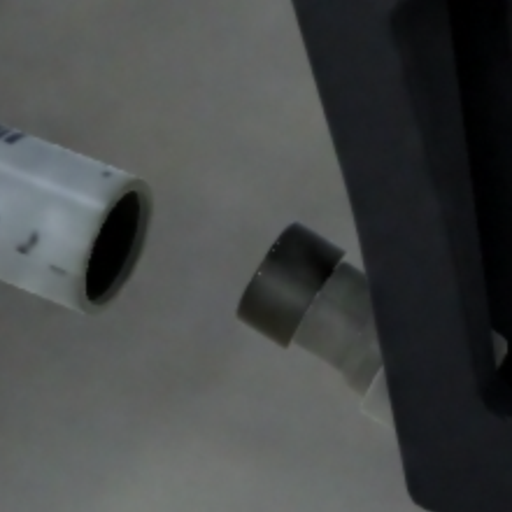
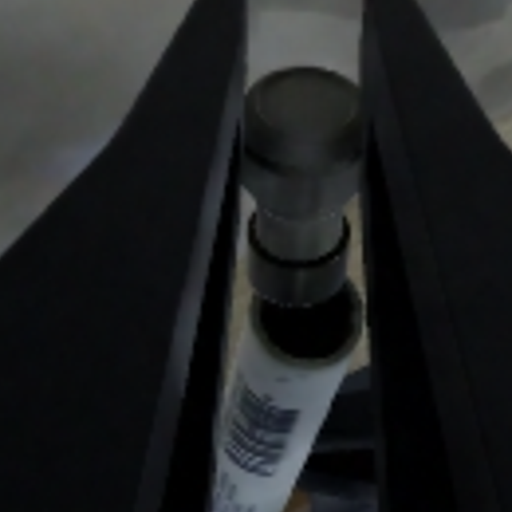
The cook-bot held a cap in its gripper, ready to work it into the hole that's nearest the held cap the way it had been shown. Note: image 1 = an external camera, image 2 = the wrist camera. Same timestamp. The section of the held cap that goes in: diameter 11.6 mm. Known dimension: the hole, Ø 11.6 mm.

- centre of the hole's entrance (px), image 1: (117, 247)
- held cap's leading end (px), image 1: (264, 268)
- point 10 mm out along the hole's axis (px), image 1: (205, 282)
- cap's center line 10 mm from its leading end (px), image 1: (350, 321)
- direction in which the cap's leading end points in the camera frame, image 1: [-0.85, -0.51, 0.09]
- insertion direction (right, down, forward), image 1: [-0.90, -0.32, 0.31]
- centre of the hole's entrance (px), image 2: (308, 311)
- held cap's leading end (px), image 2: (296, 268)
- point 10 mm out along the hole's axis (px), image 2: (321, 273)
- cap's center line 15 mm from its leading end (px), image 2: (302, 170)
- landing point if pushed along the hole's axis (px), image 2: (278, 324)
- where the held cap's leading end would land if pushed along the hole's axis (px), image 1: (138, 218)
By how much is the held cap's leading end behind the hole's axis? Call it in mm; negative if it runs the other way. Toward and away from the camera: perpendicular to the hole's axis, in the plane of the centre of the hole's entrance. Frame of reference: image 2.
-2.8
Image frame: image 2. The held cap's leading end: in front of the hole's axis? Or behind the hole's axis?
in front
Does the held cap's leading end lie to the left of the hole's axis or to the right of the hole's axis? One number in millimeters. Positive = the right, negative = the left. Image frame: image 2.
-3.0
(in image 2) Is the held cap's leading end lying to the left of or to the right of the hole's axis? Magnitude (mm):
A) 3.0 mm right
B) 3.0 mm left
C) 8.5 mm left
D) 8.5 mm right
B
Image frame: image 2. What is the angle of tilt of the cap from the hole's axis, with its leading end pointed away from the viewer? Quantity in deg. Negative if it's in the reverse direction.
-13
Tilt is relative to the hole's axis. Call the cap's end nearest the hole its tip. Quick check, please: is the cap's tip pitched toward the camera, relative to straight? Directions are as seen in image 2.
Yes
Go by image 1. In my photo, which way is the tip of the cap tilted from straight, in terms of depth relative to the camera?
Toward the camera
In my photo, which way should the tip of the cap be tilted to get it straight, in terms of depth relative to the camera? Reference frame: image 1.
Away from the camera
